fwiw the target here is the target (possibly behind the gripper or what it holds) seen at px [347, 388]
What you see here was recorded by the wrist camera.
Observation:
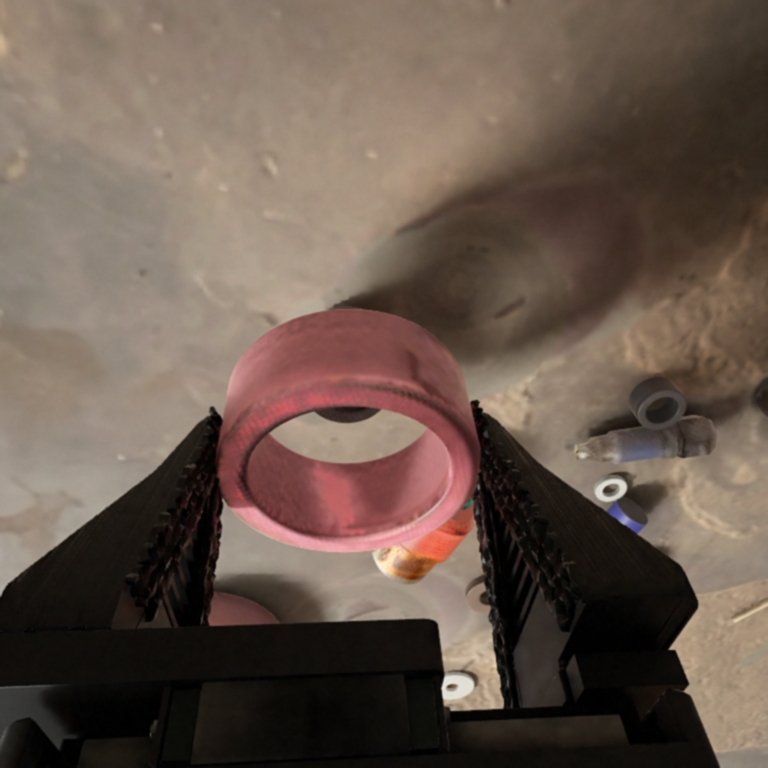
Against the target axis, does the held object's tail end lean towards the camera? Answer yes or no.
no
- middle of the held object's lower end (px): (348,403)
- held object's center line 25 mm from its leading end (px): (350,468)
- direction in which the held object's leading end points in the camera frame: [-0.06, -0.68, 0.73]
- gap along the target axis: 8 mm
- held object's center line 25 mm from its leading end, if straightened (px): (349,458)
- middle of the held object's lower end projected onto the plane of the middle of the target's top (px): (348,388)
